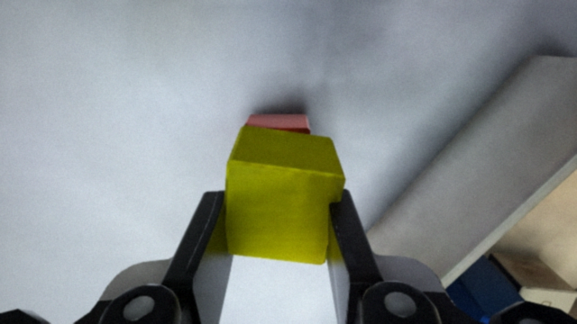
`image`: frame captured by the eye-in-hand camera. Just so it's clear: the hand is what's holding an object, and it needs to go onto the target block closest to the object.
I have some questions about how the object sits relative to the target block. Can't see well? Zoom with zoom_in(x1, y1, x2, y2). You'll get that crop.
zoom_in(180, 60, 380, 260)
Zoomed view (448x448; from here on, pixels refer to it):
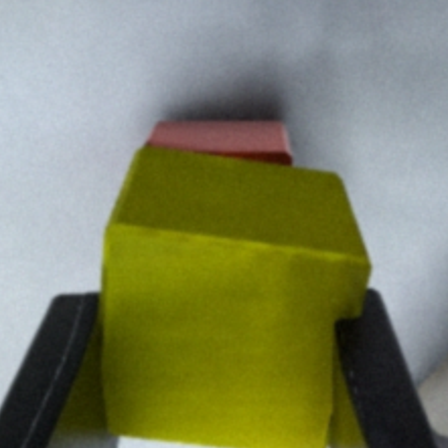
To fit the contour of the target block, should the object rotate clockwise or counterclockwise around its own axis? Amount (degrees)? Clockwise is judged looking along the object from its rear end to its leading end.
8.8 degrees counterclockwise
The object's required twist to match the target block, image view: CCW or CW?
CCW
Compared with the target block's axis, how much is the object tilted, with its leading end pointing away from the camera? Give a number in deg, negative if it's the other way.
-4.8
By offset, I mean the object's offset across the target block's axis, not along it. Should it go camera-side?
No.
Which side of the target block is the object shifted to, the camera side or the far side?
The camera side, 7 mm.
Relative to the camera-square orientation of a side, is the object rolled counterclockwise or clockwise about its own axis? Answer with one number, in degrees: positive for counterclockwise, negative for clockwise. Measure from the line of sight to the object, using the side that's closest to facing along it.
-5.9
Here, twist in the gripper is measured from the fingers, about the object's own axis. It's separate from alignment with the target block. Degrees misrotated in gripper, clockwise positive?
+10.0°
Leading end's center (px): x=227, y=248
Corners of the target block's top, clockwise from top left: x=134, y=152, x=293, y=152, x=290, y=294, x=142, y=294
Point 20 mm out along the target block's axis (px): x=210, y=267
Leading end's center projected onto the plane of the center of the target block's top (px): x=231, y=190
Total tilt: 4.9 degrees
